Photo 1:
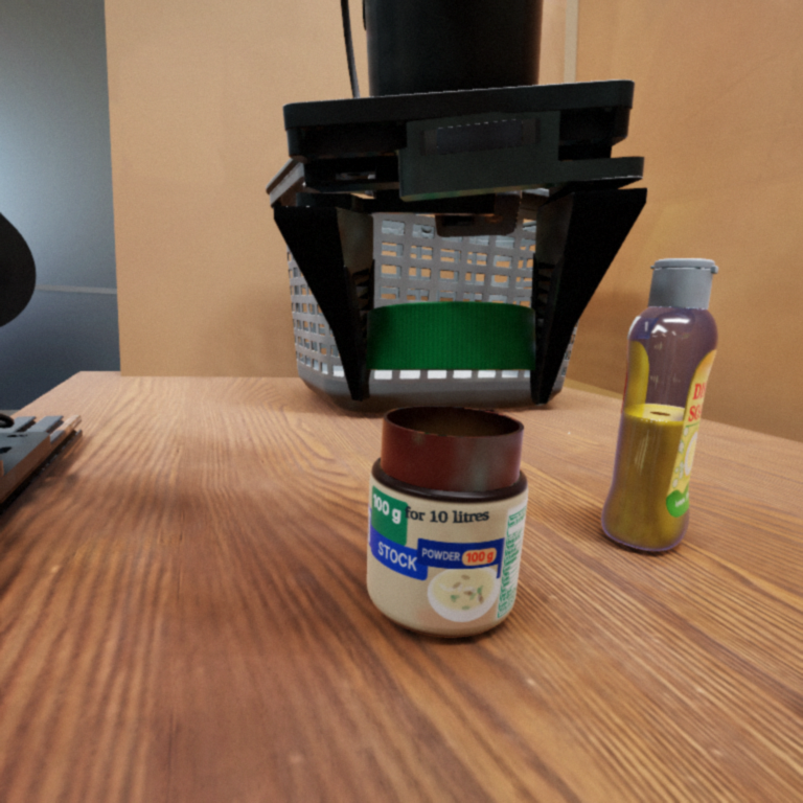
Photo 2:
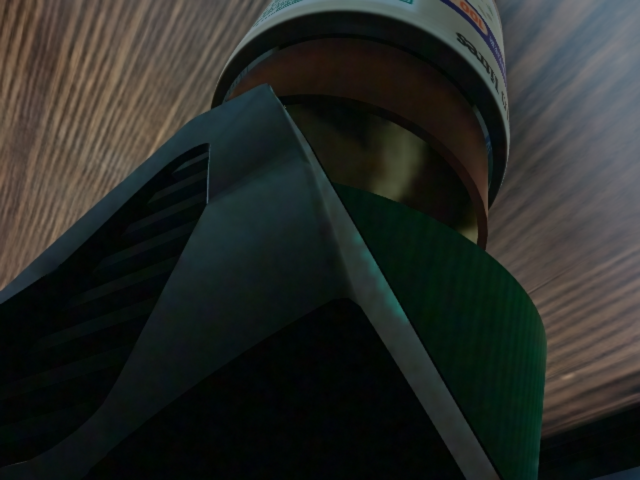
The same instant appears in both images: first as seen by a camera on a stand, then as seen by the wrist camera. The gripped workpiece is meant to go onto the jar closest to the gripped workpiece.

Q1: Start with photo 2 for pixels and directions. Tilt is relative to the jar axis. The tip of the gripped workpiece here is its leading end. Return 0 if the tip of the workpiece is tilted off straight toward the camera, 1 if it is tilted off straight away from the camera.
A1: 0
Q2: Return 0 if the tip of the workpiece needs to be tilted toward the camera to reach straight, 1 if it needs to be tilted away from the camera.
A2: 1
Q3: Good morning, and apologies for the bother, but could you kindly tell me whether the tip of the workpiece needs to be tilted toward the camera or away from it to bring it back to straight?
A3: Away
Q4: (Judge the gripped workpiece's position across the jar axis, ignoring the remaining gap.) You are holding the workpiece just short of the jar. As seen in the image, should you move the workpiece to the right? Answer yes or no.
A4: No
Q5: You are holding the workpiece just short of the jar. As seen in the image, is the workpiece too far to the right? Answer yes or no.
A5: Yes
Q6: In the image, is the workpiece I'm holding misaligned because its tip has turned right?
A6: Yes
